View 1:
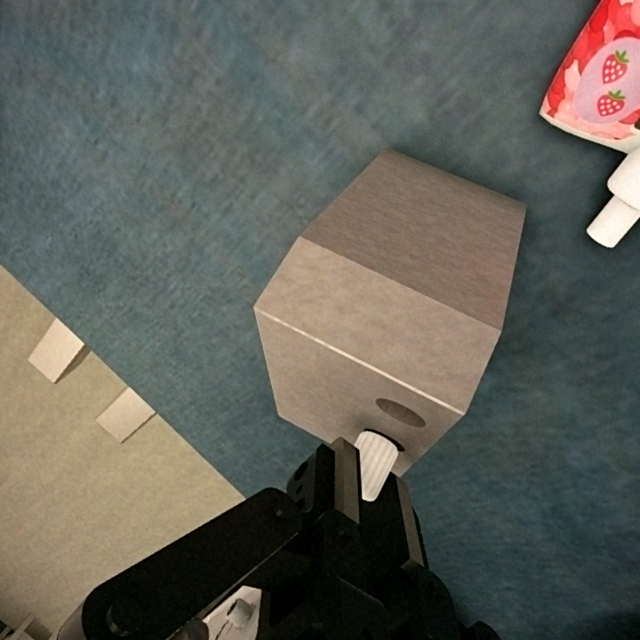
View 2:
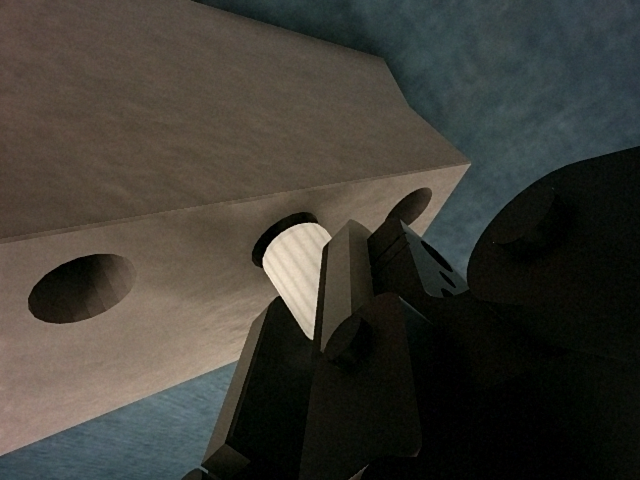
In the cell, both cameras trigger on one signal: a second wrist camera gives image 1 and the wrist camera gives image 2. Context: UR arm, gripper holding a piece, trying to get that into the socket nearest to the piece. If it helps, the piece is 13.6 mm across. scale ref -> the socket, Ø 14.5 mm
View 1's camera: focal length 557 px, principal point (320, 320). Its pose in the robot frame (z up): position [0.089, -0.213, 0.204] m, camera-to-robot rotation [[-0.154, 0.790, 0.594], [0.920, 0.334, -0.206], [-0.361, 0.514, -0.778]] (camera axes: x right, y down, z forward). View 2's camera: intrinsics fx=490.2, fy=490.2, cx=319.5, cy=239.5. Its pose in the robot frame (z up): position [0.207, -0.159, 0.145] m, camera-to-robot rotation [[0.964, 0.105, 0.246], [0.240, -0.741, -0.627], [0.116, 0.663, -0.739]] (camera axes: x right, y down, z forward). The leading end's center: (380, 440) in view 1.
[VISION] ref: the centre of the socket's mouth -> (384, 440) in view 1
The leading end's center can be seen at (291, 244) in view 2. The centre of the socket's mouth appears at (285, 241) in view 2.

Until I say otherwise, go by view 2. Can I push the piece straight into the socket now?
No. Tilt the piece's rear end 2° to the right, pivoting on its leading end. Move the piece 2 mm nearer to the camera. Then push it straight in.
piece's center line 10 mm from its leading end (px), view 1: (366, 468)
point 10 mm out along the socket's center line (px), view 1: (370, 468)
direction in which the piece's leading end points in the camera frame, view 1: [0.49, -0.78, 0.39]
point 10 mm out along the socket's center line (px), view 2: (315, 280)
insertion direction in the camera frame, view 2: [-0.56, -0.69, 0.46]
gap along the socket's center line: 0 mm
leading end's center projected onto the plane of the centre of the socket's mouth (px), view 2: (290, 243)
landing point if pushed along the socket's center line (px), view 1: (381, 439)
